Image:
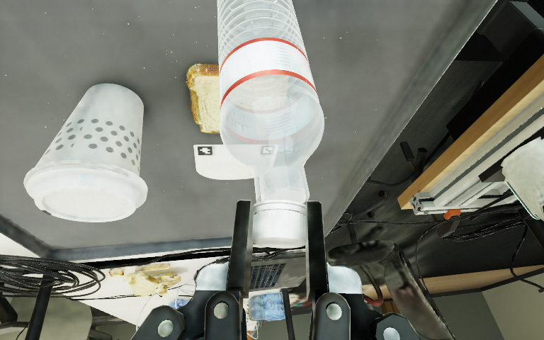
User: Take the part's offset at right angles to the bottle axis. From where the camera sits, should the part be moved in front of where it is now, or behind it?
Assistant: behind

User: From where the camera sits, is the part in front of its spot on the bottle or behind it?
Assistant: in front

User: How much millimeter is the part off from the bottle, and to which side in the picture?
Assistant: 2.2 mm to the left

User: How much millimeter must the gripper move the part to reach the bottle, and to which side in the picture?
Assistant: 2.2 mm to the right

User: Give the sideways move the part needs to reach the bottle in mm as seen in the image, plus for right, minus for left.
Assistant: +2.2 mm

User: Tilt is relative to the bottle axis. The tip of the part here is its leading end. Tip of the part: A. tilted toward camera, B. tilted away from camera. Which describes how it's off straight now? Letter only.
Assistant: A

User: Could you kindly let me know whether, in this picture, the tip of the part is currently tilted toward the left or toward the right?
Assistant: The tip is tilted toward the right.

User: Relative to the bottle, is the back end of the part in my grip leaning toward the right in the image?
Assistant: No
